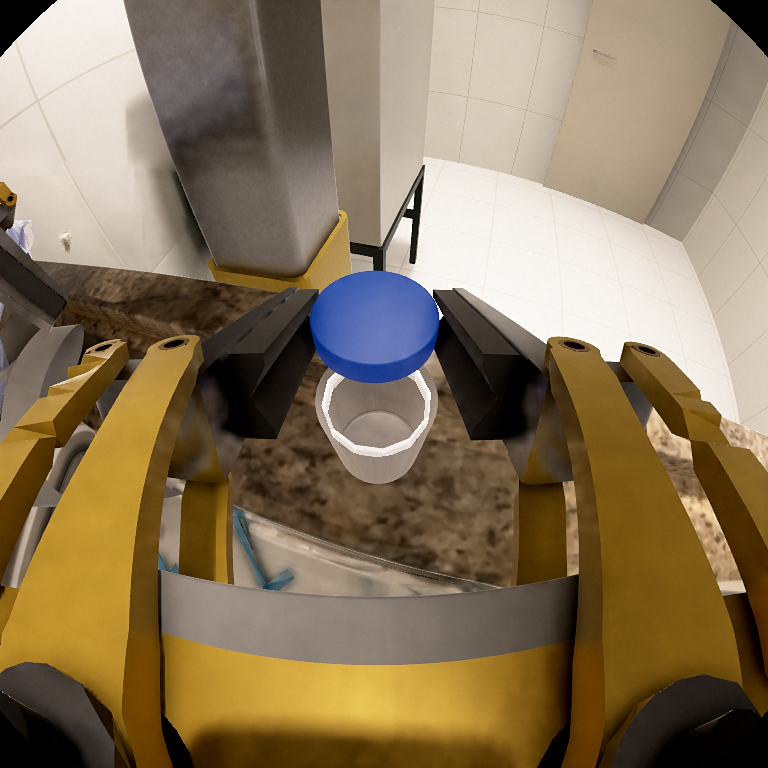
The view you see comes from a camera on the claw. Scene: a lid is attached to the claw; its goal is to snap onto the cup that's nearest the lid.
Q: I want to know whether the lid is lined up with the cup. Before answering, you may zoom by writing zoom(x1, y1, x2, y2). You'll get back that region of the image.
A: zoom(270, 180, 610, 520)
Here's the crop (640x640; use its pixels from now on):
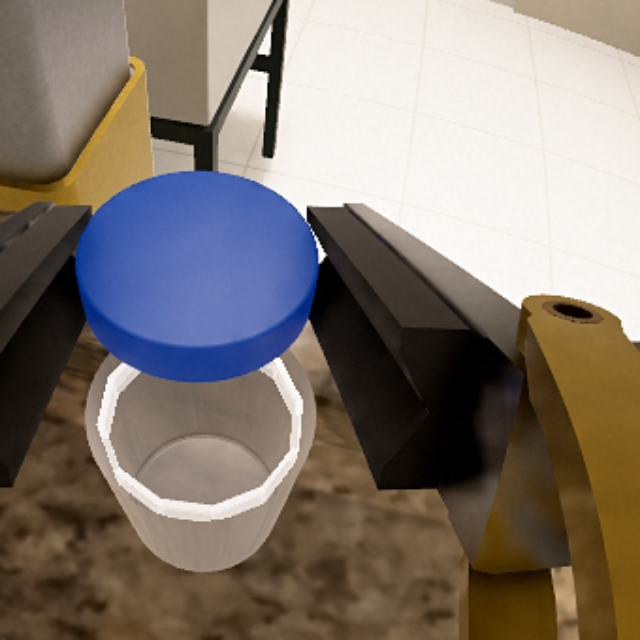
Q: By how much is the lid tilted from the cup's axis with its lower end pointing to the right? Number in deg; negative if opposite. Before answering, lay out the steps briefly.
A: Lower end at (197, 283)
10 mm back along its center line: (197, 248)
If it were straight, that would be at (196, 250)
The difference has a component of 0.8 px to the right
At about 5.43 px/mm, that's 0.8 / 5.43 = 0.1 mm
Its back end leans asin(0.1 / 10) = 1° that way, so its lower end points to the left
=> -1
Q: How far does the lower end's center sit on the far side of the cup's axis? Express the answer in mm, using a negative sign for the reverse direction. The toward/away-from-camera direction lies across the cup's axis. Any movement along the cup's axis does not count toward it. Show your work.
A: Lower end at (197, 283), cup at (200, 412)
Gap along the axis ≈ 9.1 mm
Pushed straight on, it lands at (198, 309)
Its miss has a component of 102.6 px further from the camera
Scale that way ≈ 4.34 px/mm
Offset = 102.6 / 4.34 = 23.6 mm
=> 23.6
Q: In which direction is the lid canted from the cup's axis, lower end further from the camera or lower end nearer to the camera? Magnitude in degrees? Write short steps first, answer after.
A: Lower end at (197, 283)
10 mm back along its center line: (197, 248)
If it were straight, that would be at (196, 250)
The difference has a component of 2.1 px further from the camera
At about 4.13 px/mm, that's 2.1 / 4.13 = 0.5 mm
Its back end leans asin(0.5 / 10) = 3° that way, so its lower end points nearer to the camera
=> 3 degrees nearer
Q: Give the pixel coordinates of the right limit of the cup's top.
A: (303, 408)
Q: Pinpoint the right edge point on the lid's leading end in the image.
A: (312, 282)
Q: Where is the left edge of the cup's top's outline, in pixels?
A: (97, 415)
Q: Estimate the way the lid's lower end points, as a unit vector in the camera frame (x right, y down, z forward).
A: [-0.02, 0.52, 0.85]
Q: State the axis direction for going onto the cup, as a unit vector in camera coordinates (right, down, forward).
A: [0.00, 0.47, 0.88]
